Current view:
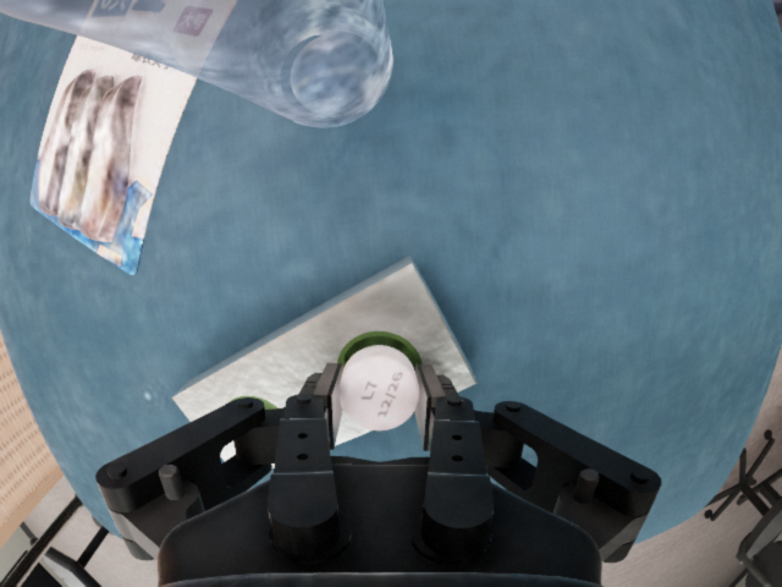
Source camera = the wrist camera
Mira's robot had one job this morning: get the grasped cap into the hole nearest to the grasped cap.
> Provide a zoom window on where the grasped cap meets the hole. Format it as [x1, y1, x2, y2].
[320, 290, 450, 420]
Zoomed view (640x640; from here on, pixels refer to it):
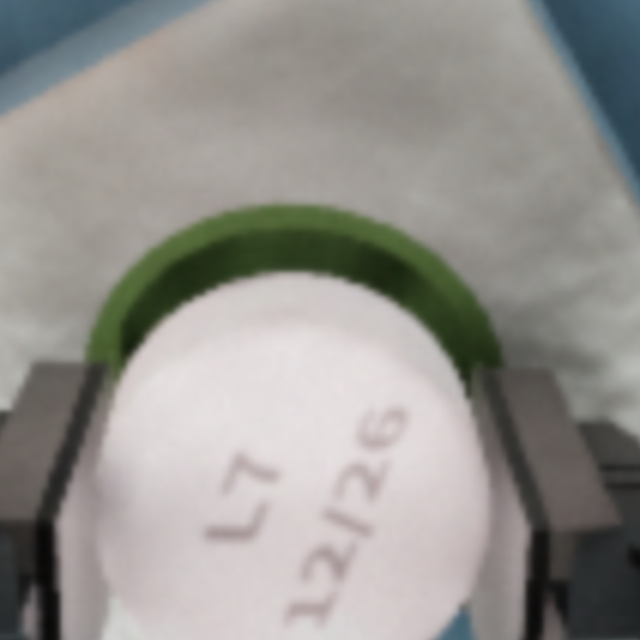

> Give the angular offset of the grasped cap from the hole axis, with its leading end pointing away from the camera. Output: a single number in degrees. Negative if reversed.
+13

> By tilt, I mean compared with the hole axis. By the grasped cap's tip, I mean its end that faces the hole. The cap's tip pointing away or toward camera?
away

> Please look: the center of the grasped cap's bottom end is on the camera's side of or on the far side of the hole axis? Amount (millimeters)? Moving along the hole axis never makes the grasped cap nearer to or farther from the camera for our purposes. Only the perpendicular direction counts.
Far side, 0.4 mm
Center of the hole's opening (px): [293, 400]
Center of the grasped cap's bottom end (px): [290, 450]
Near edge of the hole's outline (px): [310, 228]
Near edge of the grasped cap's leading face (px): [306, 272]
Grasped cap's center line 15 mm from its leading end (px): [293, 507]
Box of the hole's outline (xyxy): [106, 228, 481, 556]
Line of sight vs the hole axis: 29°
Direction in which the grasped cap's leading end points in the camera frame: [-0.05, -0.06, 1.00]
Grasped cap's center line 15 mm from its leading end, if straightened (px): [281, 543]
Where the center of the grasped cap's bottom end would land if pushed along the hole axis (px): [295, 404]
